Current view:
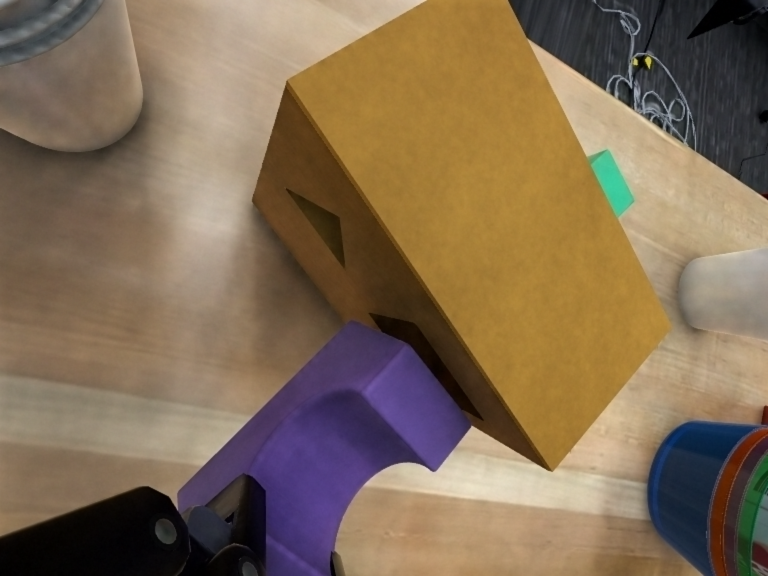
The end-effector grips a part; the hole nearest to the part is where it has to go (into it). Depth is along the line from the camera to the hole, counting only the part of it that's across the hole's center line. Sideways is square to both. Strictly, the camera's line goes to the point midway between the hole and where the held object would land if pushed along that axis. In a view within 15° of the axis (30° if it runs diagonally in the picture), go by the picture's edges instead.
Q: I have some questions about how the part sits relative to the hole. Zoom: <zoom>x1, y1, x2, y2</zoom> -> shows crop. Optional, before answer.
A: <zoom>100, 176, 500, 576</zoom>
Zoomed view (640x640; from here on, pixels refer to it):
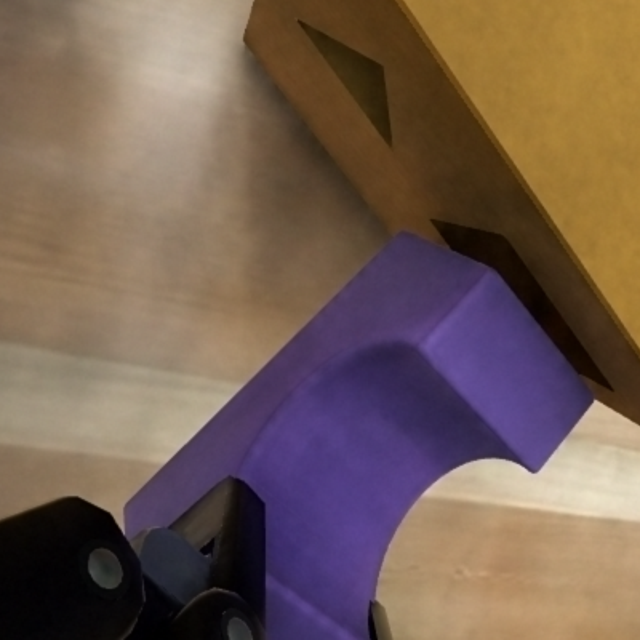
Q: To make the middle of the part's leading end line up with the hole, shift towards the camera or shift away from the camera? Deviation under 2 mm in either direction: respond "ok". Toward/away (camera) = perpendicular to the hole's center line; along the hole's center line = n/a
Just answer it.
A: away
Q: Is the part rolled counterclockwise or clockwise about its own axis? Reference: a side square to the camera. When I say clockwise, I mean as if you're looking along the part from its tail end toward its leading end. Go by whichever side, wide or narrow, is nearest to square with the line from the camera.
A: clockwise
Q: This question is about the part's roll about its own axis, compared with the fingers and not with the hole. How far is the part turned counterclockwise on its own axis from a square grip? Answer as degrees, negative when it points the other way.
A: -9.5
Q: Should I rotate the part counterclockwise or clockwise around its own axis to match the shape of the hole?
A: counterclockwise
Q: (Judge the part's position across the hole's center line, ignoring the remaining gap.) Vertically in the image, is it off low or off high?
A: High
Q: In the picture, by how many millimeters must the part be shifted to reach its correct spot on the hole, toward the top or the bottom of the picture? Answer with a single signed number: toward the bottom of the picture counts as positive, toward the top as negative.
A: +1.1 mm
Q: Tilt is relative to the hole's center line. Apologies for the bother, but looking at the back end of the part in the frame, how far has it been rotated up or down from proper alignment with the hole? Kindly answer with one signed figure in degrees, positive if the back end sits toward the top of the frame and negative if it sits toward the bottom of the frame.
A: -5.0°
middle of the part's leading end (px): (493, 306)
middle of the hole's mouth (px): (512, 296)
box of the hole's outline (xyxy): [427, 217, 616, 393]
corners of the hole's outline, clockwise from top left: (427, 217), (504, 235), (616, 393), (517, 339)
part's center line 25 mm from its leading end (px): (409, 400)
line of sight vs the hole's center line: 76.6 deg
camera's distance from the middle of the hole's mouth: 13.6 cm
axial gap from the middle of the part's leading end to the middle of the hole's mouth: 5.0 mm
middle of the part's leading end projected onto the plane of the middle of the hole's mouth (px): (511, 290)
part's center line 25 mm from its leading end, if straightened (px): (401, 391)
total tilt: 5.1 deg
